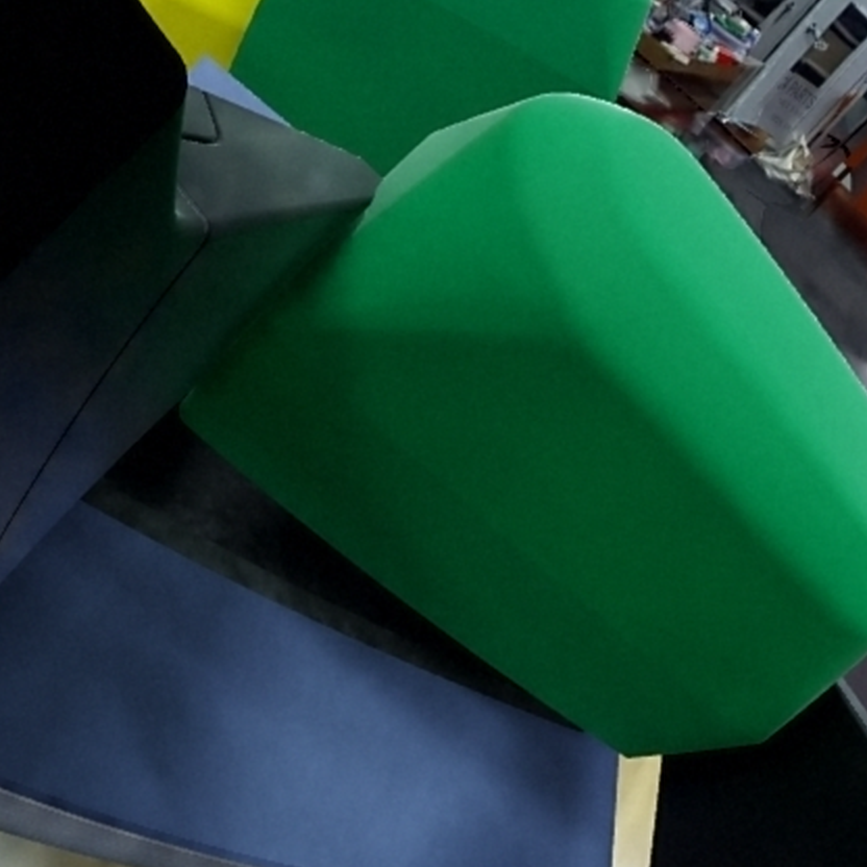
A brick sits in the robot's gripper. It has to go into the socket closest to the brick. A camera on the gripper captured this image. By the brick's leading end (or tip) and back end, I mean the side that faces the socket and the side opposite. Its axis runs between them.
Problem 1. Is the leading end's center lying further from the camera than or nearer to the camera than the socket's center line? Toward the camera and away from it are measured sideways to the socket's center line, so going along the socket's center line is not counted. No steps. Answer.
further
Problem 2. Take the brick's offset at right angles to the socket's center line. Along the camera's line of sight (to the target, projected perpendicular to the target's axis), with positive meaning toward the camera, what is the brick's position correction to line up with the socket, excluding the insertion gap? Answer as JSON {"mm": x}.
{"mm": 3}
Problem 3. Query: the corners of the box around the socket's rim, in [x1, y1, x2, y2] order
[97, 227, 582, 707]
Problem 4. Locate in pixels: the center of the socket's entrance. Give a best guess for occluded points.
[400, 491]
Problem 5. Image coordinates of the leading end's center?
[484, 504]
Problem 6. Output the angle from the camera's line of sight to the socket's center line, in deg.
44
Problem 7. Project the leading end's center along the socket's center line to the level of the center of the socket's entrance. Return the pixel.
[429, 524]
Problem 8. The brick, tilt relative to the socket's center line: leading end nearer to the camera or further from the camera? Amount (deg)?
5 degrees further
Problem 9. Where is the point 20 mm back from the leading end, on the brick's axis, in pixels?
[620, 445]
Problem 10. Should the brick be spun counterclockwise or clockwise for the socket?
Counterclockwise
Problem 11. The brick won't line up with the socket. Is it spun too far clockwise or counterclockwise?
It's spun 13° too far clockwise.
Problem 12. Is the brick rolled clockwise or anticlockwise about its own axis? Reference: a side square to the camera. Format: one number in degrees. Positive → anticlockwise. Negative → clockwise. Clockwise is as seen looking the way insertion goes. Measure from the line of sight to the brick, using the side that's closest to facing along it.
+34
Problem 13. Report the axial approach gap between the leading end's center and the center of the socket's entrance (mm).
9
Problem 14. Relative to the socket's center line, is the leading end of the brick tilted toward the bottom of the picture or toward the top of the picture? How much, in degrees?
3 degrees down
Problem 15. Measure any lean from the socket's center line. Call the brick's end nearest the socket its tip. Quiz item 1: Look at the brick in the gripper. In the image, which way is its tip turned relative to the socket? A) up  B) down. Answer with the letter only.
B
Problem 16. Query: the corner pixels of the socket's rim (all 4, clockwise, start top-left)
[221, 227], [582, 497], [564, 707], [97, 478]
